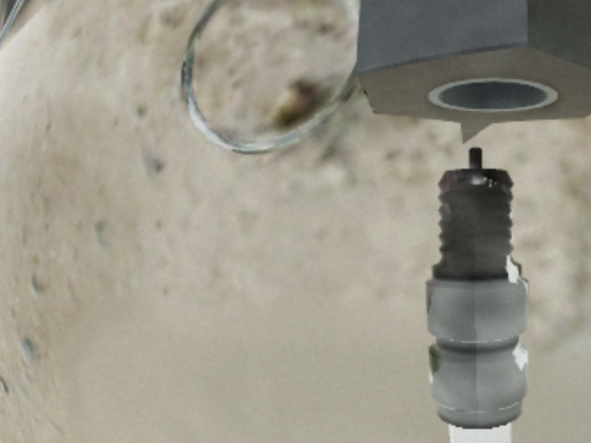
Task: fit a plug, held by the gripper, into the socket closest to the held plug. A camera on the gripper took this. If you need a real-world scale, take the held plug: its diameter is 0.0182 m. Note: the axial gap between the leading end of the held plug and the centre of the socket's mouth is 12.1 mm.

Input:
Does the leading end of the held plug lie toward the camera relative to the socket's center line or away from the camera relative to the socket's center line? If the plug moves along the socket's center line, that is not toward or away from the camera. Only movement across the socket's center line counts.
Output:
toward
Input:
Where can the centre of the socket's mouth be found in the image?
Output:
(493, 97)
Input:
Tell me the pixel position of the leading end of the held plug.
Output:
(475, 146)
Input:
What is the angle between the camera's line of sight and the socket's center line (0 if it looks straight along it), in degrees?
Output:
74.8°
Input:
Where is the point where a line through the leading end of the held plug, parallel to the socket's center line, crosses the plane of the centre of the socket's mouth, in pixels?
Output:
(475, 80)
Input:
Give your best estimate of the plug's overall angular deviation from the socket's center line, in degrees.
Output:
0.2°
